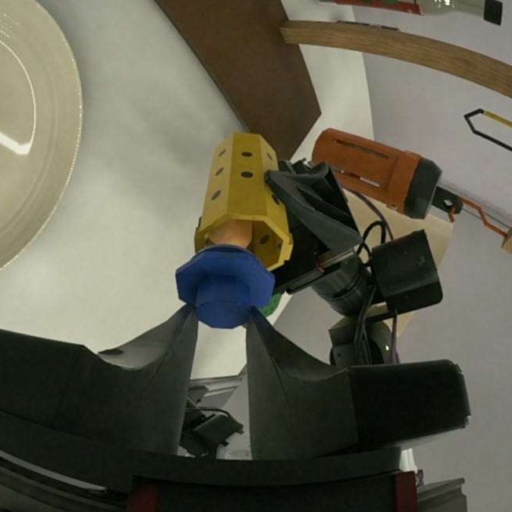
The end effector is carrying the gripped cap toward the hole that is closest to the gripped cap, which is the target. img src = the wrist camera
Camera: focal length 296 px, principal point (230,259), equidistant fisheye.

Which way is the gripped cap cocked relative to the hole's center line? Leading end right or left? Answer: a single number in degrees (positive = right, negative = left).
0
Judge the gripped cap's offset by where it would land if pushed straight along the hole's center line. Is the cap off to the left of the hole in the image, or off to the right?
It's off to the left.
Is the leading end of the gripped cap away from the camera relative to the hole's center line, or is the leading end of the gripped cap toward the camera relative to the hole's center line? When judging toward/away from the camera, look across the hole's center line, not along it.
away
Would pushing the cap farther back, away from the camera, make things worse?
Yes
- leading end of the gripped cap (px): (225,267)
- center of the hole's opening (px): (242,249)
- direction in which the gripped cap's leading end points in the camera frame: [0.04, -0.73, 0.68]
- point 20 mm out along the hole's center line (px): (242,279)
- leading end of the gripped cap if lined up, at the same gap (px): (242,262)
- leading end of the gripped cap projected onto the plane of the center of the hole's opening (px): (226,255)
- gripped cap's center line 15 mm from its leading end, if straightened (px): (224,291)
